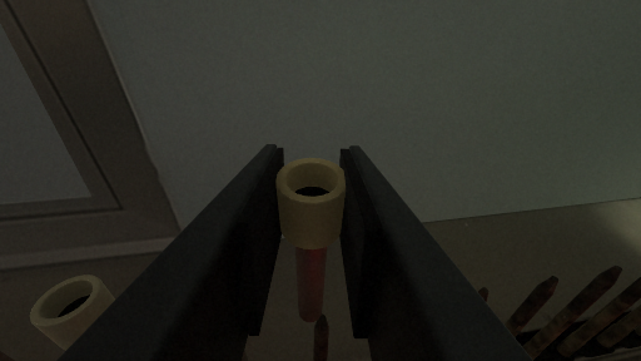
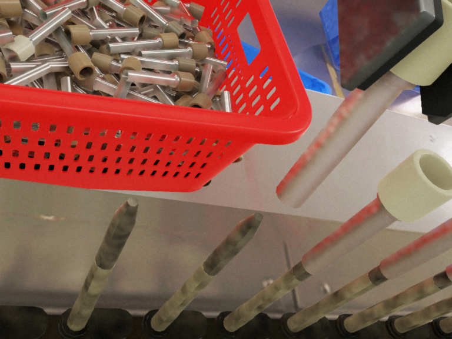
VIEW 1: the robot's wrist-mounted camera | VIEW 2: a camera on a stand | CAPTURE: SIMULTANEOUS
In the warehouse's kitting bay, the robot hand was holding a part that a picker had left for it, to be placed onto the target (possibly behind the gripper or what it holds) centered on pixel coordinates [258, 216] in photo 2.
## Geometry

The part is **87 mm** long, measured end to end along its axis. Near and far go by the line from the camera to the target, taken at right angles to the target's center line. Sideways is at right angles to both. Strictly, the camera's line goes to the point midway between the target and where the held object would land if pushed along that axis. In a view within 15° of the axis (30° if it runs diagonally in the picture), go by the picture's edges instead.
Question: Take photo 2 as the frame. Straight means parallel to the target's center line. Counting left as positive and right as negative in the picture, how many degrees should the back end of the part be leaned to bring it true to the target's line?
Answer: -4°
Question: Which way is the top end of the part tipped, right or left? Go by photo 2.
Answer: It's tipped left.
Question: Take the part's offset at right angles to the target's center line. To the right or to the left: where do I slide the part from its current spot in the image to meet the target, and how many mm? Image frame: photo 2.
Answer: To the left, 3.1 mm
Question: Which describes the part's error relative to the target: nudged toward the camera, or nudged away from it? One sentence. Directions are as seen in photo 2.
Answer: It's nudged away from the camera.
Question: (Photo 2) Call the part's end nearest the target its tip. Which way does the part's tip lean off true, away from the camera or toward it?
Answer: Toward
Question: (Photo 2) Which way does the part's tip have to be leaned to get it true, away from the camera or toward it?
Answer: Away
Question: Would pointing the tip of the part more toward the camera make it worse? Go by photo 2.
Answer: Yes
